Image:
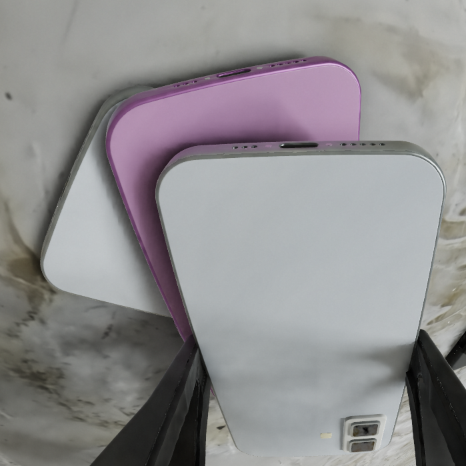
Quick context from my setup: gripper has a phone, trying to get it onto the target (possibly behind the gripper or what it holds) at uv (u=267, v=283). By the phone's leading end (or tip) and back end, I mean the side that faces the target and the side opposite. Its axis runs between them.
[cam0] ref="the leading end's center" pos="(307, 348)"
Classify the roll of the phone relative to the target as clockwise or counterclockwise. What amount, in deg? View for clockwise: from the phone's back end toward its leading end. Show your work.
Across its leading end, its midline runs from (205, 349) to (409, 343)
Matched to the target, that would run from (206, 352) to (410, 339)
So it's rolled about 3° clockwise
Answer: clockwise, 3 degrees

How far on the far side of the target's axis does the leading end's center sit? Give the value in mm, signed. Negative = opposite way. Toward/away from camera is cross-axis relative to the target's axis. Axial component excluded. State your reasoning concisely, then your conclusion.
Leading end at (307, 348), target at (267, 283)
Gap along the axis ≈ 23.3 mm
Pushed straight on, it lands at (281, 301)
Its miss has a component of 23.2 px away from the camera
Scale that way ≈ 1.73 px/mm
Offset = 23.2 / 1.73 = 13.4 mm
Answer: 13.4

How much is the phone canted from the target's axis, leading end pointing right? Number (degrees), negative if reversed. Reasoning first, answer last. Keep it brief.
Leading end at (307, 348)
10 mm back along its center line: (308, 371)
If it were straight, that would be at (320, 371)
The difference has a component of 10.9 px left
At about 3.03 px/mm, that's 10.9 / 3.03 = 3.6 mm
Its back end leans asin(3.6 / 10) = 21° that way, so its leading end points right
Answer: 21

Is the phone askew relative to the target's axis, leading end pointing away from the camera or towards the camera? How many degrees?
away, 13 degrees

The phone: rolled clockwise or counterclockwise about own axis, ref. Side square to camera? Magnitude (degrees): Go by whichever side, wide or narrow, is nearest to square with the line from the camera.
counterclockwise, 1 degree

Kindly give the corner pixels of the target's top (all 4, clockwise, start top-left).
(92, 114), (365, 55), (349, 353), (218, 407)

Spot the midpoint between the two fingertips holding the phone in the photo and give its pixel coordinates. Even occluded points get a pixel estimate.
(307, 349)

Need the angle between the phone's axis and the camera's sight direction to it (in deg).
50 degrees

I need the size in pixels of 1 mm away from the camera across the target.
1.9

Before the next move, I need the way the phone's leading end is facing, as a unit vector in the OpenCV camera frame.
[-0.07, -0.54, 0.84]

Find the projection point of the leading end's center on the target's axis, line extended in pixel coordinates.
(293, 332)
